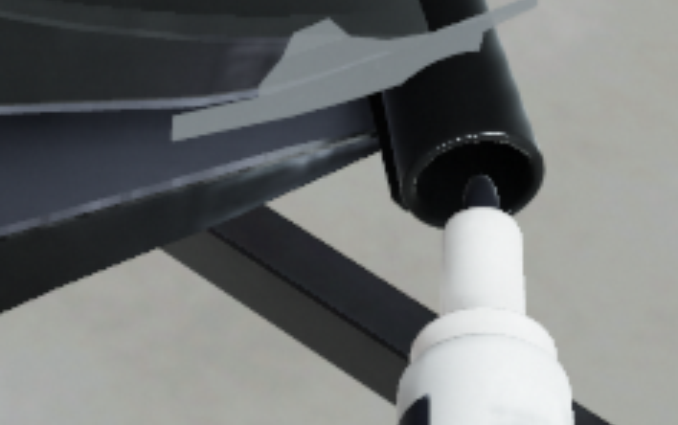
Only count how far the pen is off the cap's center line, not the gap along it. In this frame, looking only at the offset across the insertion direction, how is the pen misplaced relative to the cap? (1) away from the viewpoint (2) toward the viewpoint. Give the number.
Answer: 2

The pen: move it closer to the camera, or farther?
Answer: Farther

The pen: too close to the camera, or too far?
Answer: Too close

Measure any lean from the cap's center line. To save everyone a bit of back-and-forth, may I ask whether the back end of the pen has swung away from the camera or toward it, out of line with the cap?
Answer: Toward

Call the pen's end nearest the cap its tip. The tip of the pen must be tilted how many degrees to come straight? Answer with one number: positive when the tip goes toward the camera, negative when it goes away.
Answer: +7.6°

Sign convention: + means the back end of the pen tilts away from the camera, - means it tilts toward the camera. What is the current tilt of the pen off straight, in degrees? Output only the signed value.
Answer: -7.6

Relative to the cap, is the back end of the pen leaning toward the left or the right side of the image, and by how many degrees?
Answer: Toward the left side, 10.0 degrees

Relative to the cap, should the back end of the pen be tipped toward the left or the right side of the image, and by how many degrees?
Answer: Toward the right side, 10.0 degrees
